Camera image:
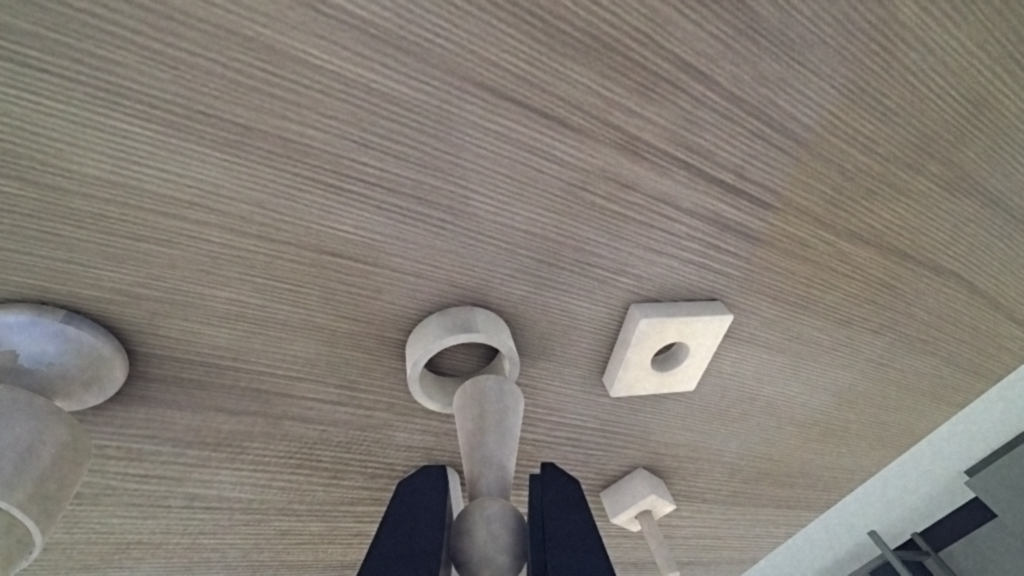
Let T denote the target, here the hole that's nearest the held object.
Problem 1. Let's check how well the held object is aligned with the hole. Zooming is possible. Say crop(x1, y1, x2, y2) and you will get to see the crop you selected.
crop(310, 176, 710, 576)
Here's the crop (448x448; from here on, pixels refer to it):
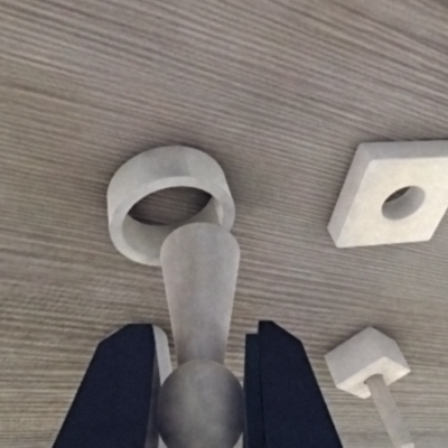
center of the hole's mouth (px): [174, 224]
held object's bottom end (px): [200, 254]
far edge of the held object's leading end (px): [205, 284]
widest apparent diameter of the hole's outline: 102 px
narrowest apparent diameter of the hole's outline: 69 px
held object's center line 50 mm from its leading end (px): [201, 400]
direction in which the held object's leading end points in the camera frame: [-0.05, -0.43, 0.90]
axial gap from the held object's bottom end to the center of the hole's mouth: 14 mm
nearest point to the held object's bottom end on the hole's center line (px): [180, 258]
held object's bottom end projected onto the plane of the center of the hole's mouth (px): [192, 221]
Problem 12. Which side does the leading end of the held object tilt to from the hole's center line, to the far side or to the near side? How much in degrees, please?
far side, 13°
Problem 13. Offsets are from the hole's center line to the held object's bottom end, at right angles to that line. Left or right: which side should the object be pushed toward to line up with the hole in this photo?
left
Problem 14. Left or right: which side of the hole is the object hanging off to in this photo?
right
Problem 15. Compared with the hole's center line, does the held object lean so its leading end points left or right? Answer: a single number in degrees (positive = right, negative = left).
9
